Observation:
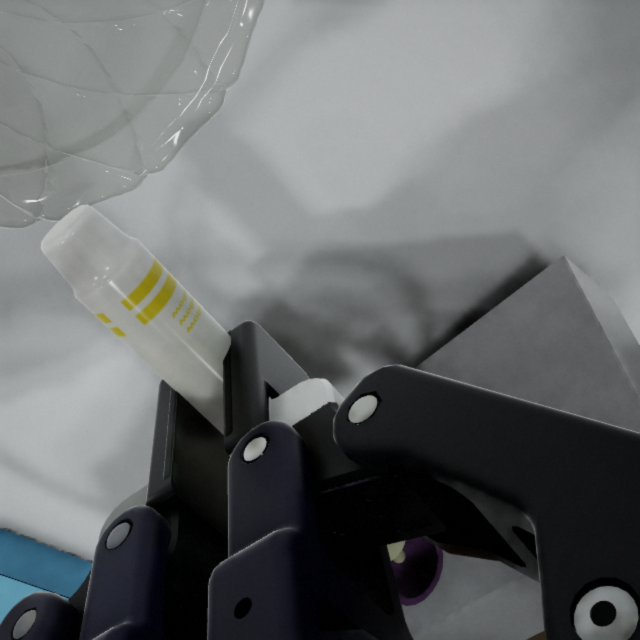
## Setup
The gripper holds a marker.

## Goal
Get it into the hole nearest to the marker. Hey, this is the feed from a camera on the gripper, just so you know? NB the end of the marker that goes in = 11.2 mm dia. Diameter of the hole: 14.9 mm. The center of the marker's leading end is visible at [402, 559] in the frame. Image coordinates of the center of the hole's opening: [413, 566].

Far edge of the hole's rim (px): [394, 557]
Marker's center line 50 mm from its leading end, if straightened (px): [239, 483]
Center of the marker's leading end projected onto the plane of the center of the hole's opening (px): [405, 561]

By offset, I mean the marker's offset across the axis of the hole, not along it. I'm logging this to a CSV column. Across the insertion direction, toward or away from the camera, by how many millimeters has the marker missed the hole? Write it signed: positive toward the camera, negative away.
-3

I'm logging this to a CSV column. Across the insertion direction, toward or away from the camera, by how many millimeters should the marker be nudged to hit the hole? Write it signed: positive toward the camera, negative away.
3

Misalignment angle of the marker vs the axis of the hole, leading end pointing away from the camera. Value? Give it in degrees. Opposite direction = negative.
4.6

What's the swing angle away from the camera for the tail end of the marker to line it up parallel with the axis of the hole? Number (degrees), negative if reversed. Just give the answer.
4.6

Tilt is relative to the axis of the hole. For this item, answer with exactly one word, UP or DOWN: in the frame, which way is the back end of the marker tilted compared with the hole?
UP
